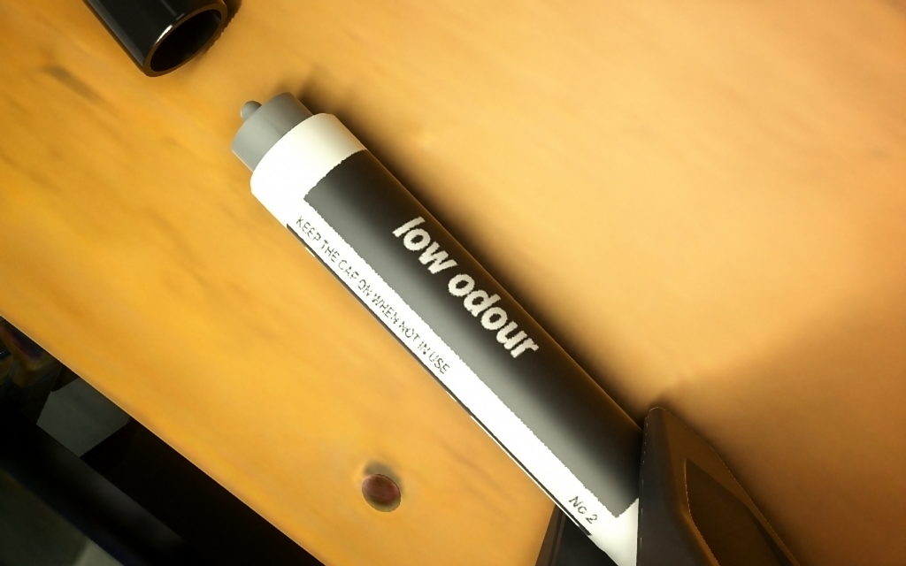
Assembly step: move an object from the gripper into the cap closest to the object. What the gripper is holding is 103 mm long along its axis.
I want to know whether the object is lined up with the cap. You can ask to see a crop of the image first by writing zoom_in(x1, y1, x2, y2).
zoom_in(0, 0, 400, 400)
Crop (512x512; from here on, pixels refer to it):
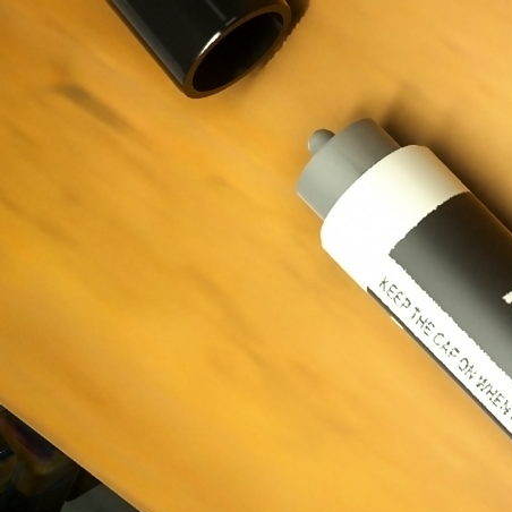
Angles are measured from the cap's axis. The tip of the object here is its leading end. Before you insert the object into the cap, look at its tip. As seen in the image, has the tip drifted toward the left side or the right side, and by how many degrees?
The left side, 2.8 degrees
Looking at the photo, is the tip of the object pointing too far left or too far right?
It's pointing too far left.
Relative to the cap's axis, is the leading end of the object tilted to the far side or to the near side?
far side
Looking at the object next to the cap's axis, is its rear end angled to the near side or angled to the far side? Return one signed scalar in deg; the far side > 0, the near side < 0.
-4.6
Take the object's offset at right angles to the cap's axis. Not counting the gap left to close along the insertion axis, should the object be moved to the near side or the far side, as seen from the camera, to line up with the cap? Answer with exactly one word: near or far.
near
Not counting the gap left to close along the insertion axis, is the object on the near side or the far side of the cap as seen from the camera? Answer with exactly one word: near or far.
far
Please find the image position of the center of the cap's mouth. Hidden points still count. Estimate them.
[238, 52]
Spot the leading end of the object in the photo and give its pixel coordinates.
[313, 133]
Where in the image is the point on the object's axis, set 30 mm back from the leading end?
[478, 302]
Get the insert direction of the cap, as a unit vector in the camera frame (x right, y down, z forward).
[-0.66, -0.75, 0.00]
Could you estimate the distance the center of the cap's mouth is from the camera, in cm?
17.2 cm
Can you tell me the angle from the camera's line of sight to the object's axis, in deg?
70.5°
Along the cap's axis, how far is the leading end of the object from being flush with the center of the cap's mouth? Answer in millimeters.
13.3 mm
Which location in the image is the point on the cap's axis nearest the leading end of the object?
[309, 132]
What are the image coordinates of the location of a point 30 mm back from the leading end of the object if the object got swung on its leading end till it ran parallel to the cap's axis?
[471, 311]
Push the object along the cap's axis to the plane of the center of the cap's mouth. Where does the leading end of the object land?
[243, 54]
